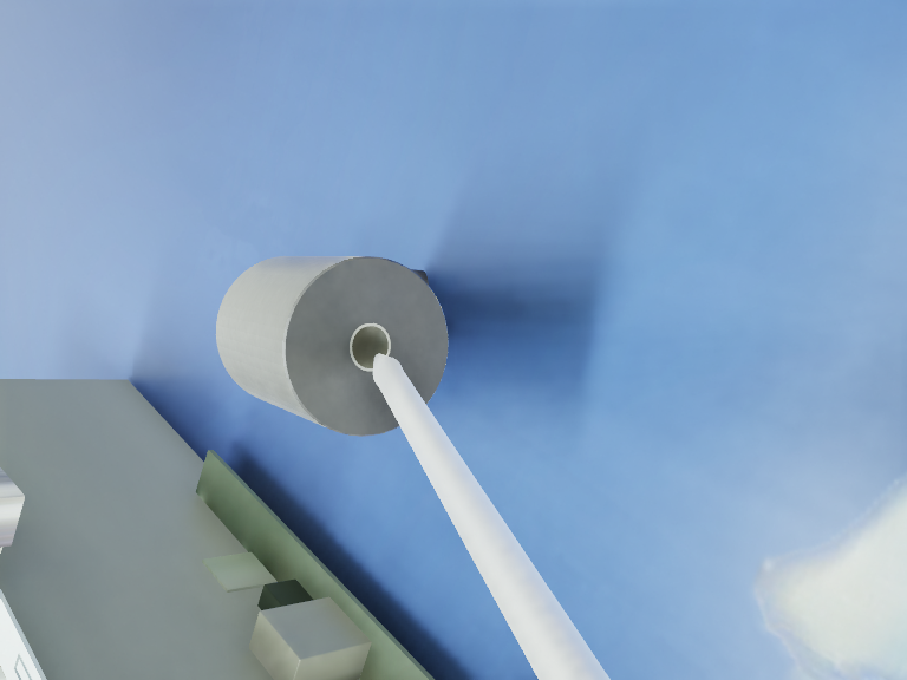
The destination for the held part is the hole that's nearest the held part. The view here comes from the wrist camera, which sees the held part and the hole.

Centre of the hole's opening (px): [370, 347]
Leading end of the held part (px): [379, 358]
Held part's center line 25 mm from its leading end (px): [399, 397]
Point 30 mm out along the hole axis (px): [441, 362]
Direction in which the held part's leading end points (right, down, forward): [-0.22, -0.25, 0.94]
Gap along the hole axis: 2.4 mm
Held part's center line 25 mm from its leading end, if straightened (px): [438, 372]
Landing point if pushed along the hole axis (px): [374, 357]

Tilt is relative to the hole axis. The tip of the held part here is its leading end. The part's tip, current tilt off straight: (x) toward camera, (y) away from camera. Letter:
y

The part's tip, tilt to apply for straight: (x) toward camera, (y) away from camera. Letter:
x

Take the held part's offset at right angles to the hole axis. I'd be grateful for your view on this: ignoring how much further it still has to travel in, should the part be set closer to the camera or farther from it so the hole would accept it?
closer

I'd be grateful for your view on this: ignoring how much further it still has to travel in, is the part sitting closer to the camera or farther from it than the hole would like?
farther

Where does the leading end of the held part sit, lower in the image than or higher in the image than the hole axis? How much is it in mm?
1.8 mm lower

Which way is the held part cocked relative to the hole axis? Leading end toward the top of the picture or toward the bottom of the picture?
Up
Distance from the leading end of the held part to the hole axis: 2.2 mm
